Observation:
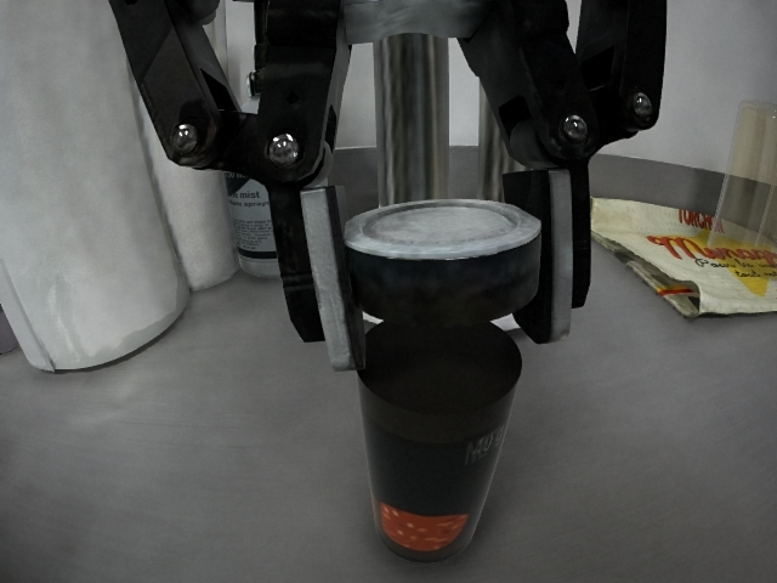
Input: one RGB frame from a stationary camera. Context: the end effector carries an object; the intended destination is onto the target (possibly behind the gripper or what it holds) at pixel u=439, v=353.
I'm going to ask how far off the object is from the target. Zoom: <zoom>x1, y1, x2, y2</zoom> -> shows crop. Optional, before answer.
<zoom>350, 100, 650, 400</zoom>
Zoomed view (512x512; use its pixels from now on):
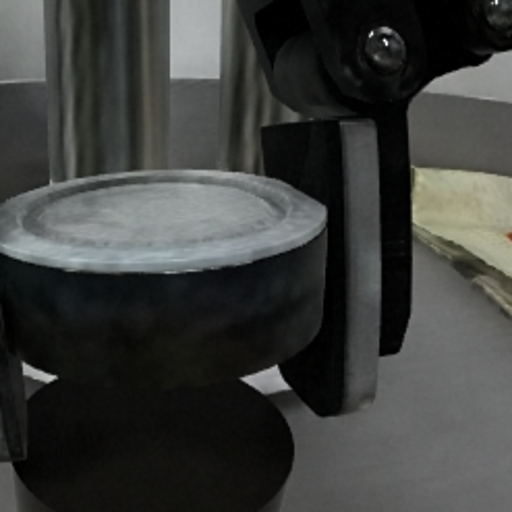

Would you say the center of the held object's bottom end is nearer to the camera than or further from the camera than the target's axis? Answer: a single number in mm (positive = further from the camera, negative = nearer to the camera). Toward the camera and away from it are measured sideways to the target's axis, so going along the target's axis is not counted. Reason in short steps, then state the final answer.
Lower end at [158, 305], target at [152, 432]
Gap along the axis ≈ 19.6 mm
Pushed straight on, it lands at [152, 431]
Its miss has a component of 1.1 px further from the camera
Scale that way ≈ 4.37 px/mm
Offset = 1.1 / 4.37 = 0.3 mm
=> 0.3

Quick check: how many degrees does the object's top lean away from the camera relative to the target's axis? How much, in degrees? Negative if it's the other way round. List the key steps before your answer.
Lower end at [158, 305]
10 mm back along its center line: [155, 227]
If it were straight, that would be at [161, 229]
The difference has a component of 1.4 px further from the camera
At about 2.83 px/mm, that's 1.4 / 2.83 = 0.5 mm
Its top leans asin(0.5 / 10) = 3° that way, so its lower end points nearer to the camera
=> 3

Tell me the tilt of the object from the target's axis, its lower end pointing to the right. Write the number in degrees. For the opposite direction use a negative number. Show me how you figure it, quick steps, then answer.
Lower end at [158, 305]
10 mm back along its center line: [155, 227]
If it were straight, that would be at [161, 229]
The difference has a component of 6.1 px to the left
At about 8.48 px/mm, that's 6.1 / 8.48 = 0.7 mm
Its top leans asin(0.7 / 10) = 4° that way, so its lower end points to the right
=> 4

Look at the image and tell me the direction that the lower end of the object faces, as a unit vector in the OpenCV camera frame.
[0.09, 0.90, 0.42]
